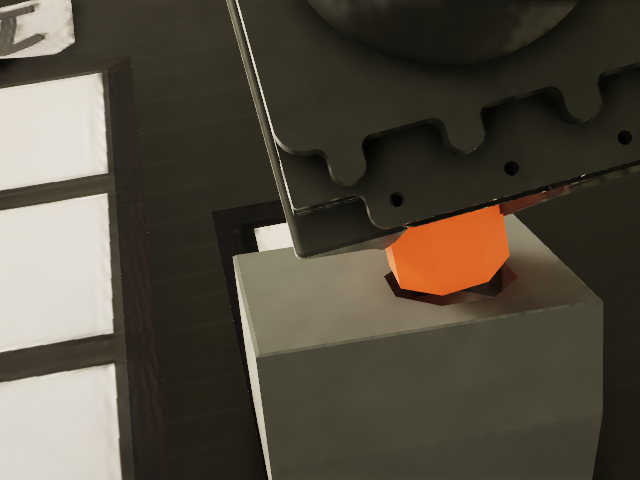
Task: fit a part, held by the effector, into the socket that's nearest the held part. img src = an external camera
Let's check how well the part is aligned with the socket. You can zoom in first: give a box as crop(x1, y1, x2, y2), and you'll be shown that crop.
crop(320, 140, 570, 390)
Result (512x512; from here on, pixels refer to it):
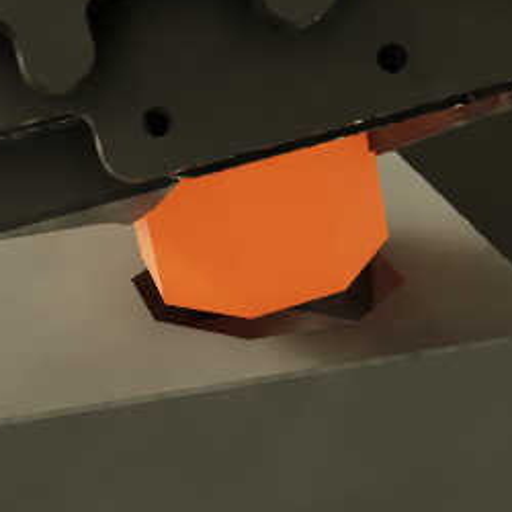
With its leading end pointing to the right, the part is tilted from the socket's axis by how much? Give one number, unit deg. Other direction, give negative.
+7
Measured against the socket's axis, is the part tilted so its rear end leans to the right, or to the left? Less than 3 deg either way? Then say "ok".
Left
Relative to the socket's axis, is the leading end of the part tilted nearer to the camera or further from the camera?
Further
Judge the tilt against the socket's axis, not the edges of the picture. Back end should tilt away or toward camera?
away
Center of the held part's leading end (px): [263, 248]
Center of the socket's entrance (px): [266, 280]
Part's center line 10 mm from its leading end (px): [250, 181]
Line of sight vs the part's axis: 59 deg
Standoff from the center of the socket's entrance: 4 mm
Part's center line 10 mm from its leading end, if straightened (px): [259, 175]
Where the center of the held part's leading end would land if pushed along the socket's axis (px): [265, 275]
